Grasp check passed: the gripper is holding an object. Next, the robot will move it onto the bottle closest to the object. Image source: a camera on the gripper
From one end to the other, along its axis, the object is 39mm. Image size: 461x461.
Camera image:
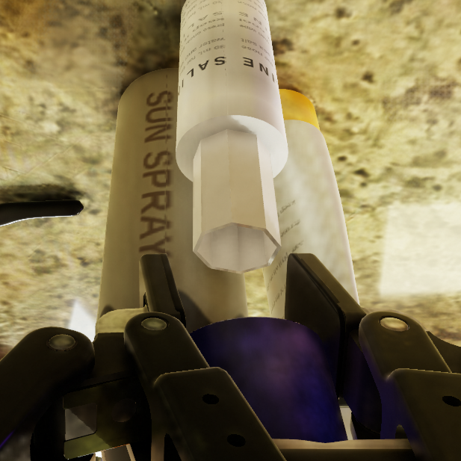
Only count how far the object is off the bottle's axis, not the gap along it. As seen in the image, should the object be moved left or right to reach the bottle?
Left
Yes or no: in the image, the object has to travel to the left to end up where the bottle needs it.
Yes
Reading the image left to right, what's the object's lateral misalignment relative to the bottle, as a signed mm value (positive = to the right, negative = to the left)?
+1 mm
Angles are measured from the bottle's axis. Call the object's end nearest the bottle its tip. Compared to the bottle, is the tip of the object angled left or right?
Left.
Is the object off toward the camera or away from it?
toward
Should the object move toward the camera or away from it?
away
